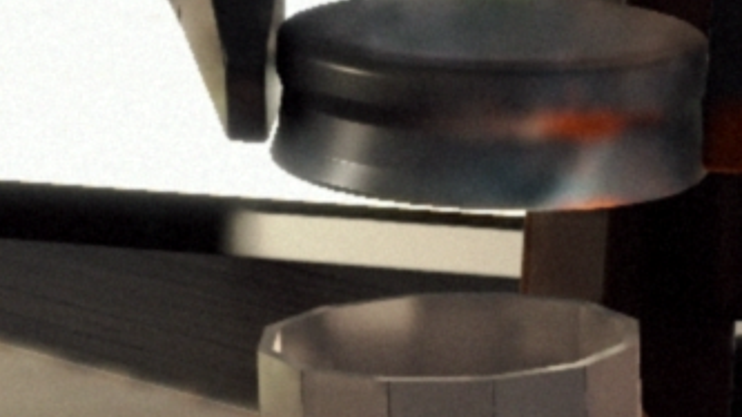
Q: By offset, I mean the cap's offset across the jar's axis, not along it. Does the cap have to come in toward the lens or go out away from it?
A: in

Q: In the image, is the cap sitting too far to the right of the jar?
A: Yes

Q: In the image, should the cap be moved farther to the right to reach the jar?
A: No

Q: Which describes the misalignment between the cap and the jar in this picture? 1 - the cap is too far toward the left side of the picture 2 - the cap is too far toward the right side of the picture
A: 2

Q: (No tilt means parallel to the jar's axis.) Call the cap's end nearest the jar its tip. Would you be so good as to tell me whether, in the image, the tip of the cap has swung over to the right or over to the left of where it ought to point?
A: It has swung 4° over to the left.
